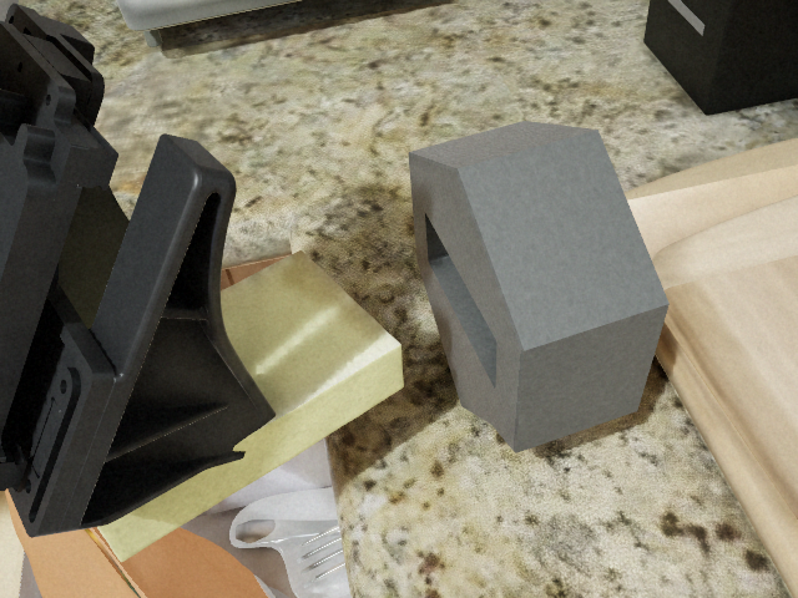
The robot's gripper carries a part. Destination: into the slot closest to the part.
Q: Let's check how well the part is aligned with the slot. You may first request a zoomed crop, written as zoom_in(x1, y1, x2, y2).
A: zoom_in(180, 70, 580, 470)
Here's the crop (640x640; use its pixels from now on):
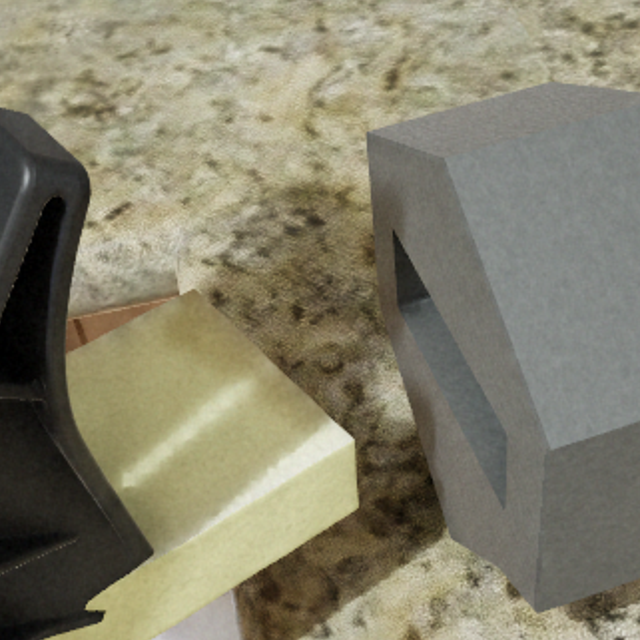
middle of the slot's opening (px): [446, 363]
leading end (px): [274, 392]
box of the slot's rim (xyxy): [392, 227, 508, 513]
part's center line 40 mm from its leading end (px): [131, 472]
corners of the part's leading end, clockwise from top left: [195, 286], [356, 439], [361, 508], [207, 354]
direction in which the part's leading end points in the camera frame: [0.80, -0.45, 0.40]
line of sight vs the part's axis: 69.9 degrees
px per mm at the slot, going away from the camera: 1.0
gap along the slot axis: 41.4 mm
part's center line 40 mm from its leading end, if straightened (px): [114, 441]
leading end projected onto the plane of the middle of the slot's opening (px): [433, 344]
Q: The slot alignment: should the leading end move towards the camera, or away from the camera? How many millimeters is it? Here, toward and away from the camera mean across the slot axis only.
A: towards, 6.8 mm
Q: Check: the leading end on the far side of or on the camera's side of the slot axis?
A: far side
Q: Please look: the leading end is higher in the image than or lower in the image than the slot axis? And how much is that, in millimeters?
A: higher, 5.5 mm
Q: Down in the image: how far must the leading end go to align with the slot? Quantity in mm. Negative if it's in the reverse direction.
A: 5.5
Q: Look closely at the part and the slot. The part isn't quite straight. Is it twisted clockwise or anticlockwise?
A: anticlockwise
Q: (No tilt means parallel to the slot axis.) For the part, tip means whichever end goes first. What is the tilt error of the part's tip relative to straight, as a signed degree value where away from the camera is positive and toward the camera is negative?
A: +15.1°
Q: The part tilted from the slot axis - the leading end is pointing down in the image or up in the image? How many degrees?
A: up, 11.5 degrees
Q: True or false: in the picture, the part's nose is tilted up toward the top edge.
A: True
